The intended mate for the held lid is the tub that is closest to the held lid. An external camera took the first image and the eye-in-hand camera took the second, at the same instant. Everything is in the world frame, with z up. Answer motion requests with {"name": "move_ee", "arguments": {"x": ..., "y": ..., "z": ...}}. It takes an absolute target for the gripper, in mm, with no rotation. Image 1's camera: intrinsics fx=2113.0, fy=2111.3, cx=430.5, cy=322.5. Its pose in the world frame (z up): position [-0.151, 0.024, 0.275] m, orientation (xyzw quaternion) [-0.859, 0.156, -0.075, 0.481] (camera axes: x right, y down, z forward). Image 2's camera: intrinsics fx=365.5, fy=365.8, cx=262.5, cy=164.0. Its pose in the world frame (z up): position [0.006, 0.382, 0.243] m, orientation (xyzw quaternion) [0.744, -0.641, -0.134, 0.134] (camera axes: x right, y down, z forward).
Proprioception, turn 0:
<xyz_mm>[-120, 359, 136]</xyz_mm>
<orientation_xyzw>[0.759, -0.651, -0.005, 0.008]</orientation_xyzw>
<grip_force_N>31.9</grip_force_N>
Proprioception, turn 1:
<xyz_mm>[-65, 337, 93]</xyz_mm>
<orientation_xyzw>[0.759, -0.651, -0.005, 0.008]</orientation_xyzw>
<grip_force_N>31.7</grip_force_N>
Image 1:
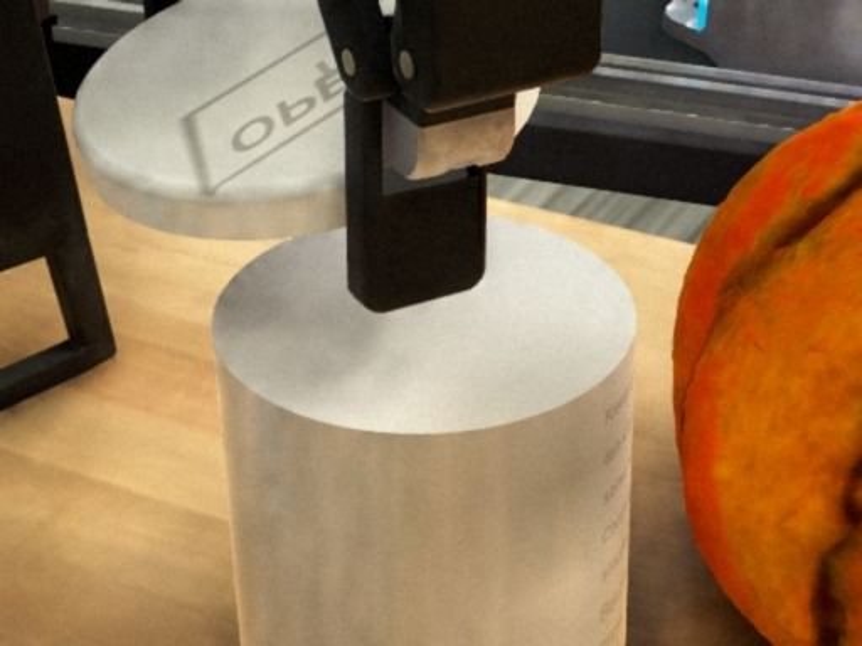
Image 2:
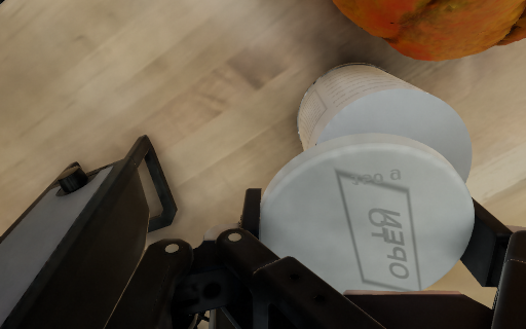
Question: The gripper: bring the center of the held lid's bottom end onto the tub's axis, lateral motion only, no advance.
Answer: {"name": "move_ee", "arguments": {"x": -52, "y": 318, "z": 93}}
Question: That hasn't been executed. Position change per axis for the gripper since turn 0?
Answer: [55, -22, -43]
